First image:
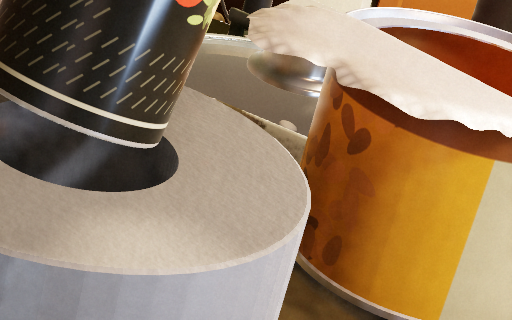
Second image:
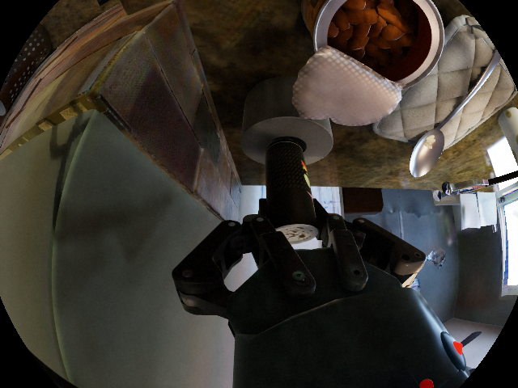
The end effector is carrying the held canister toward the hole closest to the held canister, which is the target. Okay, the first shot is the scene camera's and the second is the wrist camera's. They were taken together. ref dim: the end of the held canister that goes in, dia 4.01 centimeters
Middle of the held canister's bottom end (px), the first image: [68, 106]
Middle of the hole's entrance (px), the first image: [79, 141]
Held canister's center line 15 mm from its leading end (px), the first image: [96, 38]
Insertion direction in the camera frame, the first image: [-0.24, 0.88, 0.40]
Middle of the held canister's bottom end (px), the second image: [283, 152]
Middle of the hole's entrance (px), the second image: [287, 147]
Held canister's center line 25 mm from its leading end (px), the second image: [286, 170]
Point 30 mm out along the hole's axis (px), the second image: [287, 173]
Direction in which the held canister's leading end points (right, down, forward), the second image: [-0.02, -0.82, 0.57]
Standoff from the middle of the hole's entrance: 7 mm
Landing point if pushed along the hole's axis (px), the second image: [283, 147]
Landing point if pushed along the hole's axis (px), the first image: [62, 135]
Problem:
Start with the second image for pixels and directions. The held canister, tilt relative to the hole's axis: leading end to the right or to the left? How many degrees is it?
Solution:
Left, 5°
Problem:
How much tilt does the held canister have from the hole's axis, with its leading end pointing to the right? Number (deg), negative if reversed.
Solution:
-5
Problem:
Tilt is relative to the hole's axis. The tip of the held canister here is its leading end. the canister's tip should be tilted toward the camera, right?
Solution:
yes
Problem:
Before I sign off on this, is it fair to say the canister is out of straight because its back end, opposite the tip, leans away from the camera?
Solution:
No
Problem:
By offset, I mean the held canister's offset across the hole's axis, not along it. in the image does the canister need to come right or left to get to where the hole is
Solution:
right
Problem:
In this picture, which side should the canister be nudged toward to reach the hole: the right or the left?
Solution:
It should be nudged toward the right.
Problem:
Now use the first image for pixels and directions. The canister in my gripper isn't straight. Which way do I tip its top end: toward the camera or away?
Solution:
Toward the camera.
